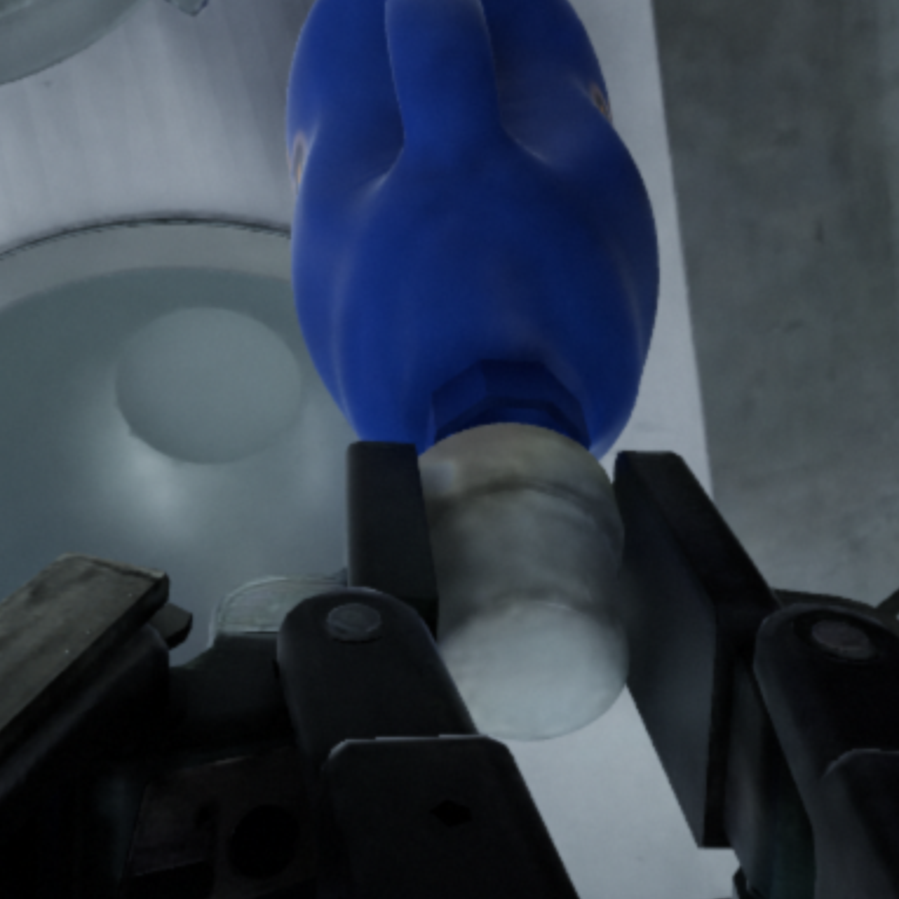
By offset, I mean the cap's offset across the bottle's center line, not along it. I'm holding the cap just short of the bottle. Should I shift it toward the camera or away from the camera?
I should shift it away from the camera.
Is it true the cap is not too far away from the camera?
Yes
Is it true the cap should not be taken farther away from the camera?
No
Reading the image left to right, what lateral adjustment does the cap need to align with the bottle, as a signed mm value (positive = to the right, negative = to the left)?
+2 mm
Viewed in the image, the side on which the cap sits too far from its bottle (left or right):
Left
